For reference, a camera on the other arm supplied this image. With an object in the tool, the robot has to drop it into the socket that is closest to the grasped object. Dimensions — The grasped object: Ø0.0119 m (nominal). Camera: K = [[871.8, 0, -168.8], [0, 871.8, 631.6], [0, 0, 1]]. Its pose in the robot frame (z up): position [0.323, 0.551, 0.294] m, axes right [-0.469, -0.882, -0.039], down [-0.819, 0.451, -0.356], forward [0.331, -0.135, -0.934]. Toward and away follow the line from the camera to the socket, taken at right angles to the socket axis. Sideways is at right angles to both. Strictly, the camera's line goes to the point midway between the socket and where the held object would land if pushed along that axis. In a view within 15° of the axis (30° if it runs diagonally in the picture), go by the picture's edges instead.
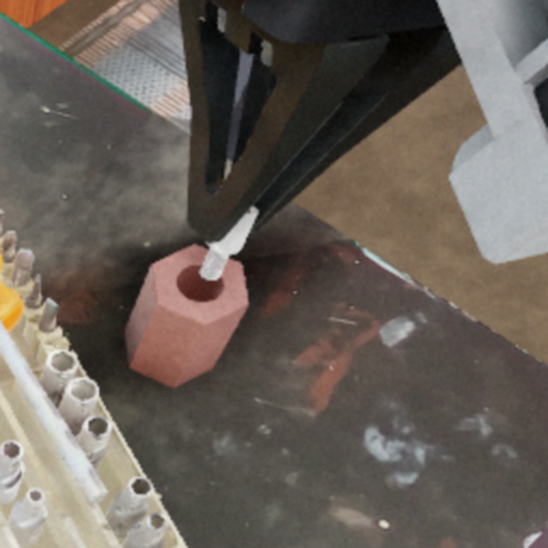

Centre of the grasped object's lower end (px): (208, 275)
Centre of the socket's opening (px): (200, 283)
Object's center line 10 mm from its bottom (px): (221, 248)
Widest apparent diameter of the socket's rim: 48 px
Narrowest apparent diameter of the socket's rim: 36 px
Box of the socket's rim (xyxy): [176, 265, 224, 302]
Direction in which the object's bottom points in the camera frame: [-0.09, 0.60, 0.80]
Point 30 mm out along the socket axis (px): (232, 218)
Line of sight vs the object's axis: 64°
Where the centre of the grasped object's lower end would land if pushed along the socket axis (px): (200, 291)

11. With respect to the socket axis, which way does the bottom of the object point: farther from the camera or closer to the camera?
Closer

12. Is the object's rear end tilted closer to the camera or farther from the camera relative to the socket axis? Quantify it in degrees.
18° farther

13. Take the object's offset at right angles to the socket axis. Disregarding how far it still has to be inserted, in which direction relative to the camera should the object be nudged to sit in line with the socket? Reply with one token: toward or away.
away

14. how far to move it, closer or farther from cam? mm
farther, 3.4 mm

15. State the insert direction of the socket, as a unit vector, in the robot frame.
[0.00, 0.00, -1.00]

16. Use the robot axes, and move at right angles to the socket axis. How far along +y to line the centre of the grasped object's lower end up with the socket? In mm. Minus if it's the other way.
-1.9

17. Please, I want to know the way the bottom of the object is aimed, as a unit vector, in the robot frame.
[-0.19, 0.24, -0.95]
